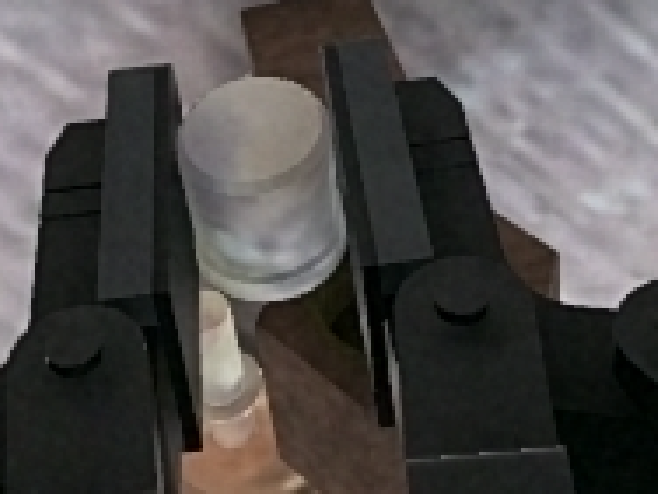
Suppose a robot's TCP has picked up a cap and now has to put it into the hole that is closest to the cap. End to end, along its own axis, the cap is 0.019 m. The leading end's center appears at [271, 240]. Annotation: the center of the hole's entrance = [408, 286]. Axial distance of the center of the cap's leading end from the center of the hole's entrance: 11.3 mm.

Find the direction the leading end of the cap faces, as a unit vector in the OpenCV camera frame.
[0.08, 0.73, 0.68]
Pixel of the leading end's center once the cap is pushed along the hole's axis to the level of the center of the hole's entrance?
[282, 308]
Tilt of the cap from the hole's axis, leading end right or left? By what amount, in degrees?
left, 0.8 degrees
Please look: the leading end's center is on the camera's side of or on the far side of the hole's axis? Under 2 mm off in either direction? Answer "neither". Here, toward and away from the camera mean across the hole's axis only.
neither
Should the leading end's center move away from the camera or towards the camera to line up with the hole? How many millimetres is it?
away, 1 mm
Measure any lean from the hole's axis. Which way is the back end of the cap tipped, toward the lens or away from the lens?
Toward the lens
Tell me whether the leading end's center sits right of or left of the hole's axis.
left
